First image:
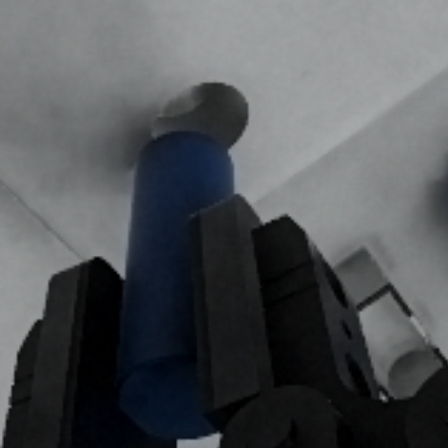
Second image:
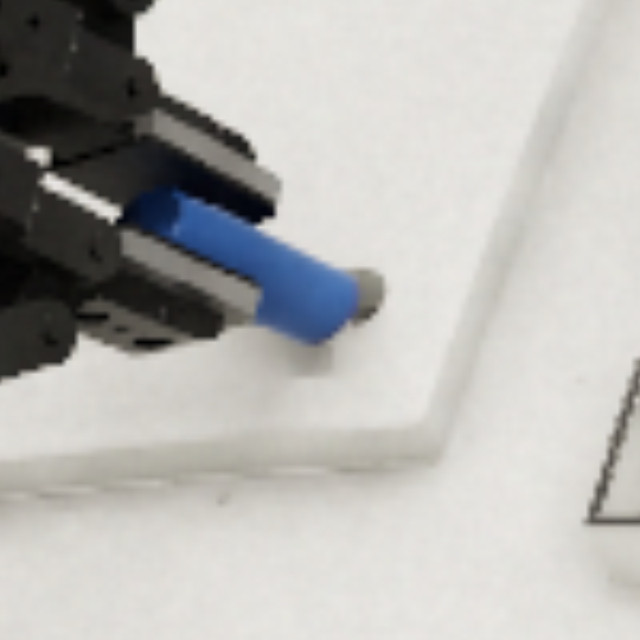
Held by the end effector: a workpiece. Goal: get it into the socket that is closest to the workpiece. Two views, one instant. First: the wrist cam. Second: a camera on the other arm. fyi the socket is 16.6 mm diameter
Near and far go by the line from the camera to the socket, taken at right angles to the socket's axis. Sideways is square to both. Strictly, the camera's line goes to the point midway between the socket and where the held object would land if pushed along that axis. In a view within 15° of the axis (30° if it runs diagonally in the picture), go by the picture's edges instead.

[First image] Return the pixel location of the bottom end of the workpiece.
(184, 169)
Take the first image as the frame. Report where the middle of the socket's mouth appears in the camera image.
(201, 124)
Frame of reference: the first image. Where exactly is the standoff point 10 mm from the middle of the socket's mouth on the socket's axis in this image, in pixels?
(223, 161)
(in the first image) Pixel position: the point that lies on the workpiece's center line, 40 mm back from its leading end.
(183, 345)
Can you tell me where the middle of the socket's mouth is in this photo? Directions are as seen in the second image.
(340, 301)
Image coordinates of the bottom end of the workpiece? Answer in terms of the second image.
(324, 308)
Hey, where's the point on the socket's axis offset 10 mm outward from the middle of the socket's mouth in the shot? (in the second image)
(323, 271)
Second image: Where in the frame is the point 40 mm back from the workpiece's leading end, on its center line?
(181, 242)
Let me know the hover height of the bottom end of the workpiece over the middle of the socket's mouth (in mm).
6 mm
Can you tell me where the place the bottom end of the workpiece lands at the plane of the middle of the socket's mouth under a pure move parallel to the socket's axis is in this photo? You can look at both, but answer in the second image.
(334, 325)
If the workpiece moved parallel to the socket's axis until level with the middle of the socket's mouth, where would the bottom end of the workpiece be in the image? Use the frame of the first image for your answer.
(172, 147)
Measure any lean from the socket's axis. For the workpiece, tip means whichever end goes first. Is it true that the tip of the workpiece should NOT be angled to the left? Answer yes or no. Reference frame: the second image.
no
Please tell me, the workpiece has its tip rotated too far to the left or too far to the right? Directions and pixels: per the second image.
Too far to the right.
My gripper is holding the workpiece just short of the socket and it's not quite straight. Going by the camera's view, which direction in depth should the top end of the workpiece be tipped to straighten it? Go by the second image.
Away from the camera
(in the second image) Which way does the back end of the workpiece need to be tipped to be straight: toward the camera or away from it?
The back end needs to be tipped away from the camera.
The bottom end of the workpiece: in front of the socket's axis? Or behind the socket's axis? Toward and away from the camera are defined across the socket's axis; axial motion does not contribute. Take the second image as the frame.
in front
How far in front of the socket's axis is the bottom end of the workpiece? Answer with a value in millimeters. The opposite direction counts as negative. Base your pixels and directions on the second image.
5
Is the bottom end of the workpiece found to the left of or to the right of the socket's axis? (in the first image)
left
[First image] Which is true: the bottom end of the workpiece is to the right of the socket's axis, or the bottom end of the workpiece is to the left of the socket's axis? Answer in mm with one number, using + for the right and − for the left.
-6
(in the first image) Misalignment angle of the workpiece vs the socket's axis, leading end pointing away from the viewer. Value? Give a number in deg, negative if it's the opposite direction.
14
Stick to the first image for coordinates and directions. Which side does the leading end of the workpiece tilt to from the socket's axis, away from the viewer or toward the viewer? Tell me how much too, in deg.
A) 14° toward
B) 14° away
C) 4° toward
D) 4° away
B
